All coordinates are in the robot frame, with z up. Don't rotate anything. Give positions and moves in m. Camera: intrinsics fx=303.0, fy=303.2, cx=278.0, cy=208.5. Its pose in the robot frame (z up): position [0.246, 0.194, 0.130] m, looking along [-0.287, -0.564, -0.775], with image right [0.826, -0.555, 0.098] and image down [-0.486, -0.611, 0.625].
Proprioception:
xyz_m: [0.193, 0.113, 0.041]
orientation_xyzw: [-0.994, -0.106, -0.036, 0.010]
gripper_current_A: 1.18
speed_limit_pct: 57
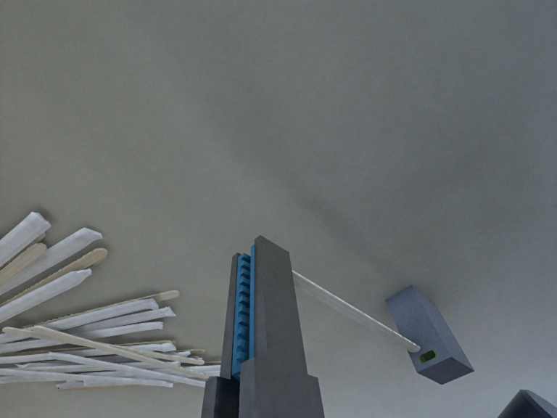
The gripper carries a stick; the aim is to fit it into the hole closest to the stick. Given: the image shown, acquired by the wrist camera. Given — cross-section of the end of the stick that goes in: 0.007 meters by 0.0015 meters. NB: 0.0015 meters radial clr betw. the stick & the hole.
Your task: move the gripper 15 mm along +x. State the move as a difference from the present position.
[0.015, 0.000, 0.000]
